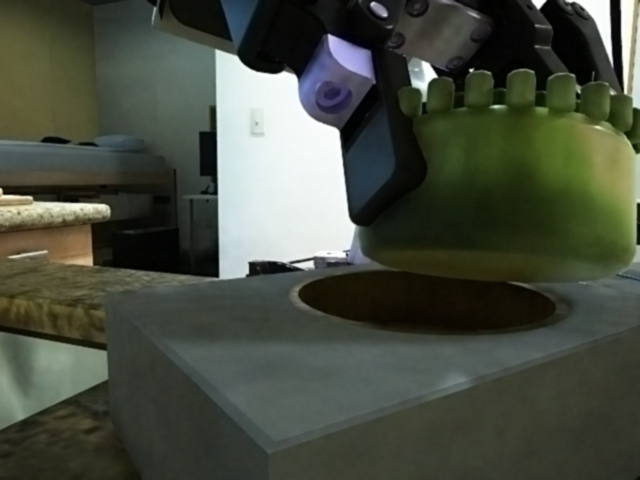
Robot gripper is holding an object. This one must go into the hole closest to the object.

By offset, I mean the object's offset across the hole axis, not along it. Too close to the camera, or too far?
Too close.
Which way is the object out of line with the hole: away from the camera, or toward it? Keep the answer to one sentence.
It is out of line toward the camera.
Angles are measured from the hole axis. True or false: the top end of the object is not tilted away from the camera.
False
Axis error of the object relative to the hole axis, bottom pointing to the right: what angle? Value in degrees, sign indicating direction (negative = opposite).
-1
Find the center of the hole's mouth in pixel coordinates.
x=420, y=293
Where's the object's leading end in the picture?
x=484, y=269
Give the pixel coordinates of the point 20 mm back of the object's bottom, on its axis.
x=488, y=187
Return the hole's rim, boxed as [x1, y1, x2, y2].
[298, 271, 555, 330]
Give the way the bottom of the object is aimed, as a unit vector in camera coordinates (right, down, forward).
[-0.10, 0.98, -0.15]
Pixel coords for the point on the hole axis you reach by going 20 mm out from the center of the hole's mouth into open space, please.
x=423, y=214
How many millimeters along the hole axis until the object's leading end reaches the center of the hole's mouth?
7.6 mm
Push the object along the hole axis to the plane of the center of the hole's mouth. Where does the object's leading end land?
x=482, y=301
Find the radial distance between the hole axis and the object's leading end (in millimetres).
15.1
